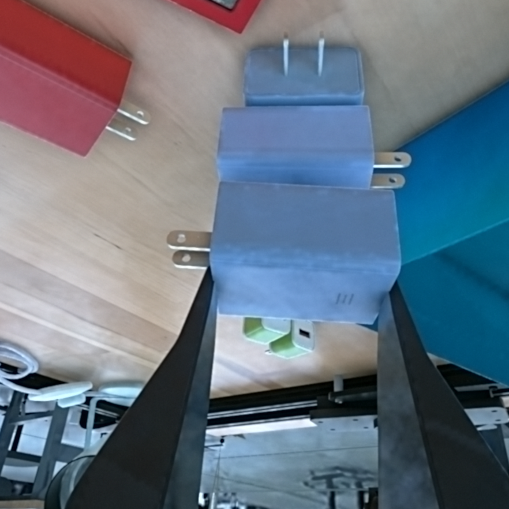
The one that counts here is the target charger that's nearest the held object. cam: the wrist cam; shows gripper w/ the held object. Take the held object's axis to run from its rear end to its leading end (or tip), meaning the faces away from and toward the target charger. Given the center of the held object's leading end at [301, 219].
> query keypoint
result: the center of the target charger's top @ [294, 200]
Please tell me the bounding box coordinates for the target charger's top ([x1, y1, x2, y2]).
[215, 163, 375, 231]
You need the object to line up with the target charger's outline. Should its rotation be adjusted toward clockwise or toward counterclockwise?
It should be adjusted toward counterclockwise.
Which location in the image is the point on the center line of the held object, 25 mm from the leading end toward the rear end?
[299, 285]
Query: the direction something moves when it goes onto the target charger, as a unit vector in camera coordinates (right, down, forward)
[0.04, -0.83, 0.56]
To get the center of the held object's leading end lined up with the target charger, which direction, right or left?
Left
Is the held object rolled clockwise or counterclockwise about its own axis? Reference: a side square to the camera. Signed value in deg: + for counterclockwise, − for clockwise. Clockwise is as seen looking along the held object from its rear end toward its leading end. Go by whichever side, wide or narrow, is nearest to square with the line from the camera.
-4
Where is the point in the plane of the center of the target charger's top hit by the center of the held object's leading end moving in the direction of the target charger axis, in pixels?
[301, 188]
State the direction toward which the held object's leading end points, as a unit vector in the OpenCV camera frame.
[0.06, -0.83, 0.55]
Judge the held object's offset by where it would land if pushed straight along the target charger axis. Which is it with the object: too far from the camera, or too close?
Too close to the camera, 7 mm.
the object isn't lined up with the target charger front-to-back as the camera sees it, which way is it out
forward, toward the camera
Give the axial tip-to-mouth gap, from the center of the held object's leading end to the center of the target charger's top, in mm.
14 mm
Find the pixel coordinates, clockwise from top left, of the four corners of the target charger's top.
[215, 163], [375, 163], [361, 231], [228, 230]
